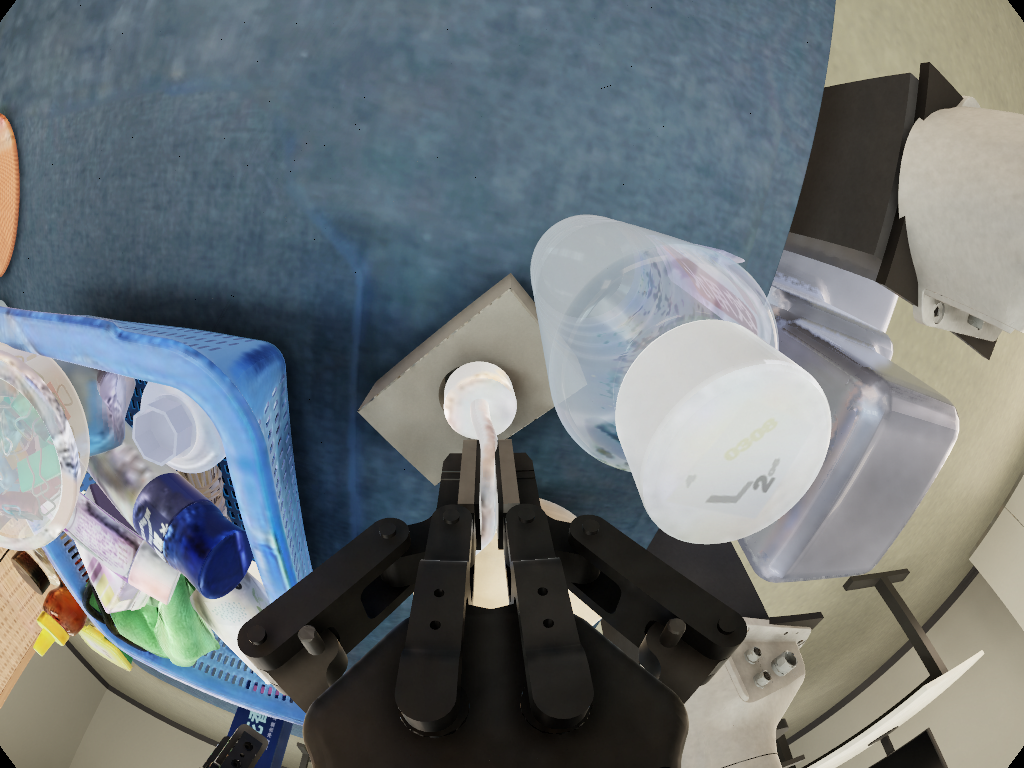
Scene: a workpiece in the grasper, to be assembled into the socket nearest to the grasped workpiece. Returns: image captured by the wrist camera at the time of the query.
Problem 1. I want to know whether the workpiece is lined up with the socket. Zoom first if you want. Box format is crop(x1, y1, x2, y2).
crop(350, 310, 530, 490)
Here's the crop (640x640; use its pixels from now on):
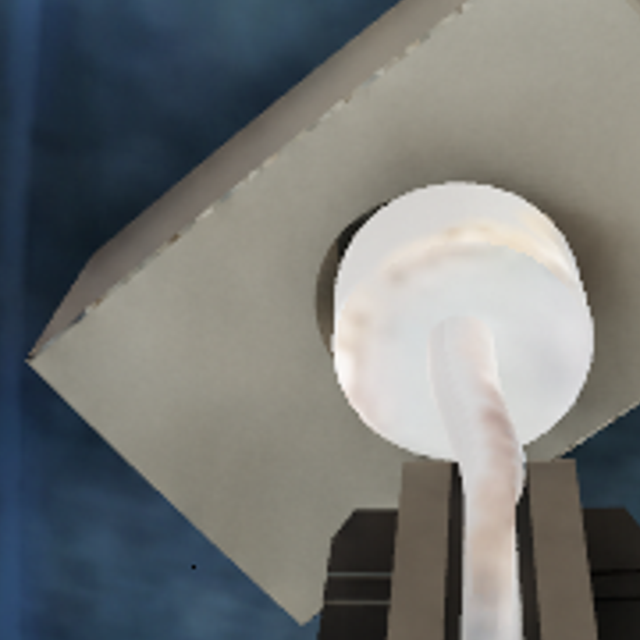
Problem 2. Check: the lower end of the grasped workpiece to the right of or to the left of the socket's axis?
right
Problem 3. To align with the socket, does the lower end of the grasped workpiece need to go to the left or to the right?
left
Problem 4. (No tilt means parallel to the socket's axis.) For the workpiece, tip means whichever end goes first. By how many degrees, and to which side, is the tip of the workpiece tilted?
6° to the left
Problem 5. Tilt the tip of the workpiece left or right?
Right
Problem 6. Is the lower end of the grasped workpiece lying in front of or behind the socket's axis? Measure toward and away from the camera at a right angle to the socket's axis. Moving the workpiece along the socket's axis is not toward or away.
in front
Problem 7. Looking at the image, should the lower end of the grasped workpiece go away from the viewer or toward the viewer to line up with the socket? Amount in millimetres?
away, 4.2 mm
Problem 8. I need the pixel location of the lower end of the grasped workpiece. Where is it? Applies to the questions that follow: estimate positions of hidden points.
(457, 290)
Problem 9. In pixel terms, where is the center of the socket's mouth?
(438, 308)
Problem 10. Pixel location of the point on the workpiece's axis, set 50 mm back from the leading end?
(481, 513)
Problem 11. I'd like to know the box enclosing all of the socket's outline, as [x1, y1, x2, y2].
[314, 193, 562, 415]
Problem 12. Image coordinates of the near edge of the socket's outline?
(455, 194)
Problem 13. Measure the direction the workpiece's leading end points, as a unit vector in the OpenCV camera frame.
[-0.12, -0.42, 0.90]
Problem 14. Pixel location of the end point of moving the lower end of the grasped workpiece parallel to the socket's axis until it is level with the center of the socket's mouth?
(458, 282)
